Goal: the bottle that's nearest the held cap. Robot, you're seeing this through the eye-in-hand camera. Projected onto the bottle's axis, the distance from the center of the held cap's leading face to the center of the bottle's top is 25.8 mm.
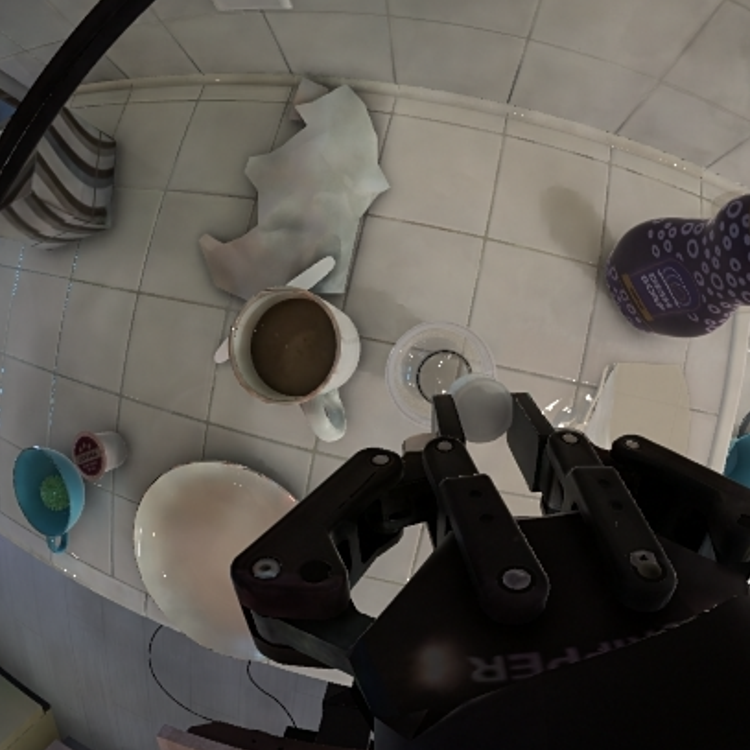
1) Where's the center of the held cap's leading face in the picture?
[475, 405]

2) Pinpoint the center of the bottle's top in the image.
[445, 378]

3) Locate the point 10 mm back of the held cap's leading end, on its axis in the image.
[481, 410]

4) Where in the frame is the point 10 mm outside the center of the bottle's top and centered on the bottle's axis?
[446, 379]

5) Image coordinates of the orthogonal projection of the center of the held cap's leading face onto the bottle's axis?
[448, 381]

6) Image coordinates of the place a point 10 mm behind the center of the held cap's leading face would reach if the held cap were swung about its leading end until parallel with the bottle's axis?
[478, 407]

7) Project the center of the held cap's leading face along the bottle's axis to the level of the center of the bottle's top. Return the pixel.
[469, 399]

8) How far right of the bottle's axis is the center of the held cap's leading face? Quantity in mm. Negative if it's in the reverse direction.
10.9

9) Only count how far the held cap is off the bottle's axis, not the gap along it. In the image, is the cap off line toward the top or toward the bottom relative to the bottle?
Toward the bottom

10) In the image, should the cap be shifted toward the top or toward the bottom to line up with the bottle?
Toward the top
